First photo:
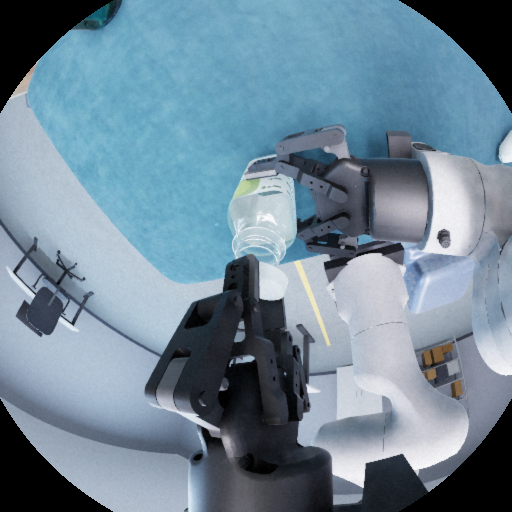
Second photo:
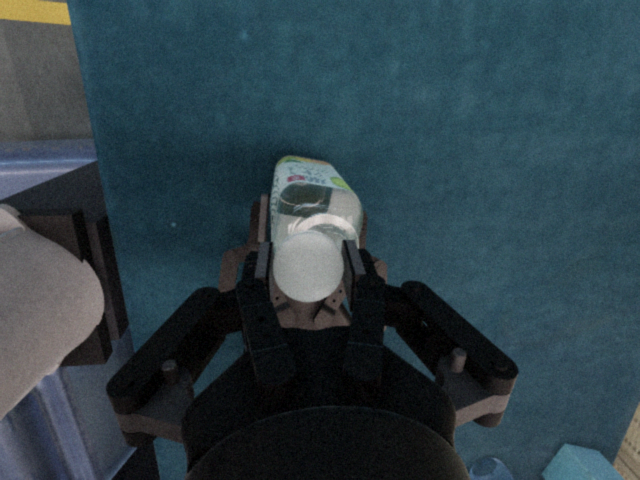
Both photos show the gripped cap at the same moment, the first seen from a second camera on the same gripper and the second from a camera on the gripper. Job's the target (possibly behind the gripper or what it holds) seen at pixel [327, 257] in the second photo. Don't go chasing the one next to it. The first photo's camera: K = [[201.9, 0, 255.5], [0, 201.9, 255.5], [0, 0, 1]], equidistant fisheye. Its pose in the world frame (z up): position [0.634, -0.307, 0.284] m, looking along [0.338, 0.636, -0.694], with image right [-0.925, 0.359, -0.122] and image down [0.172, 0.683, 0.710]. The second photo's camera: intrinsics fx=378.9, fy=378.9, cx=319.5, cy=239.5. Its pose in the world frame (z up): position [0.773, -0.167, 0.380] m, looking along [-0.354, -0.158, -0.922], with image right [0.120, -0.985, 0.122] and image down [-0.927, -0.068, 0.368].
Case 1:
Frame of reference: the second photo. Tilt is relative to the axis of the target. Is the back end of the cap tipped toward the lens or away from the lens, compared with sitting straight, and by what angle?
Toward the lens, 15°

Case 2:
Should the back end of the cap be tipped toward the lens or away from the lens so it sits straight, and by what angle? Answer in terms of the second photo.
Away from the lens, 15°
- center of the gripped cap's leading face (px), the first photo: (264, 276)
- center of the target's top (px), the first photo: (256, 261)
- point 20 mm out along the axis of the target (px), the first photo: (253, 282)
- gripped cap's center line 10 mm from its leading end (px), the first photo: (260, 287)
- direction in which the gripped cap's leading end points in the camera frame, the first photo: [0.32, -0.78, 0.54]
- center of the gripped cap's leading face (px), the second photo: (307, 264)
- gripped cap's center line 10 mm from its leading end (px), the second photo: (308, 267)
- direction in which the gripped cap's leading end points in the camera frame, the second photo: [-0.07, -0.12, 0.99]
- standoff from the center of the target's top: 5.7 mm
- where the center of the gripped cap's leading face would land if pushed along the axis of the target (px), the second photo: (306, 259)
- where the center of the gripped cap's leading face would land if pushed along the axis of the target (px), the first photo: (264, 270)

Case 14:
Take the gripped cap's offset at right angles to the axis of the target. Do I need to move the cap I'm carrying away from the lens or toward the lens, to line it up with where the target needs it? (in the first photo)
I need to move it toward the lens.
